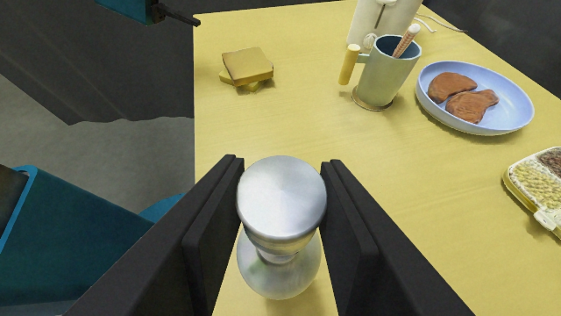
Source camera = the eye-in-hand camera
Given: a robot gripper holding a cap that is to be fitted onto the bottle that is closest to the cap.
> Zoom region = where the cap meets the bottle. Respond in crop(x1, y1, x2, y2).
crop(230, 150, 380, 300)
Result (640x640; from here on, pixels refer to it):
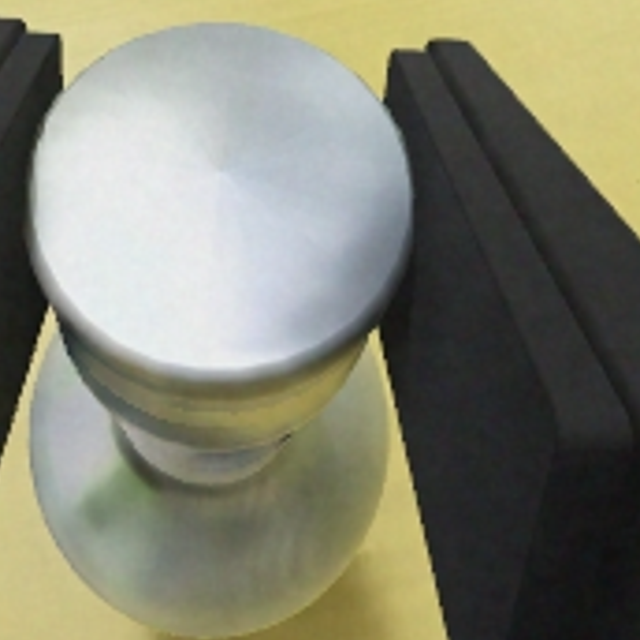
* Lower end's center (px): (214,283)
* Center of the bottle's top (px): (209,343)
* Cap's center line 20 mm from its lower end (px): (219,185)
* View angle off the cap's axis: 20°
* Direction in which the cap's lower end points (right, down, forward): [-0.02, 0.60, 0.80]

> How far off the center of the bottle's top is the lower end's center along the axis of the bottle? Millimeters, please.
Can't tell exactly when looking along the axis: probably 17 to 29 mm. A side view would settle it.
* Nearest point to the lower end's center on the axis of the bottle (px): (210,282)
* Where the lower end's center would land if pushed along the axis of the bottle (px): (212,344)
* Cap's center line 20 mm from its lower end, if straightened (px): (215,206)

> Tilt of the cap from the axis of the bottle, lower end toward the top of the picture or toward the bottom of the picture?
Down

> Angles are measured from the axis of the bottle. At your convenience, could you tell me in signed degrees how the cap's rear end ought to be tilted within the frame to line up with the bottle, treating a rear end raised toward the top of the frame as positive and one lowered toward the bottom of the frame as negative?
-5°
